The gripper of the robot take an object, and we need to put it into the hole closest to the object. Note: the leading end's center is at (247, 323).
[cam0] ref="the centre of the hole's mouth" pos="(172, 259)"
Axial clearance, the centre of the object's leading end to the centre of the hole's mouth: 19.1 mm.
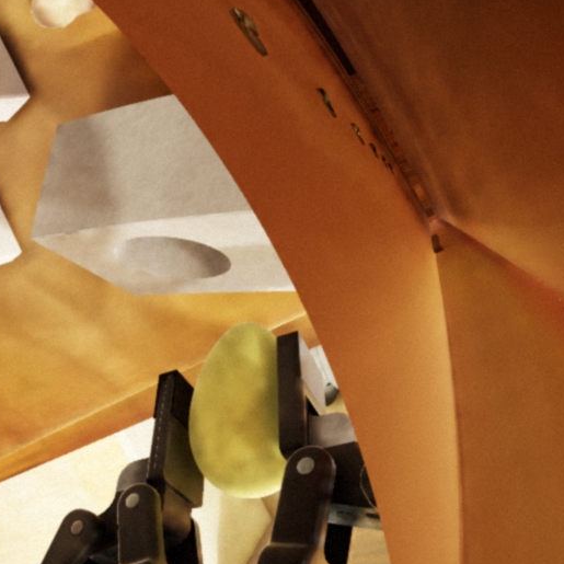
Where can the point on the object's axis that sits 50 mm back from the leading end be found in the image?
(251, 485)
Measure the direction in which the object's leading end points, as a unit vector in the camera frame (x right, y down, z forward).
[-0.01, -0.99, 0.16]
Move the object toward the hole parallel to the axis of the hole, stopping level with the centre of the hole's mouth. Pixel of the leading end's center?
(253, 266)
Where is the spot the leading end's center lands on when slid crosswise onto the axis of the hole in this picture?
(164, 315)
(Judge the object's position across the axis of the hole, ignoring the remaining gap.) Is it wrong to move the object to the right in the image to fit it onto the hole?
Yes
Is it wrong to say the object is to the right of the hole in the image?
No
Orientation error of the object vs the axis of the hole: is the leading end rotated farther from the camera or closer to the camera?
farther
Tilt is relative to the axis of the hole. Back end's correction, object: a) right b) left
b
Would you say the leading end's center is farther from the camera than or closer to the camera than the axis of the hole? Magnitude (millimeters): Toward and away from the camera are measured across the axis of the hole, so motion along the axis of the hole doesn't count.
closer, 3 mm
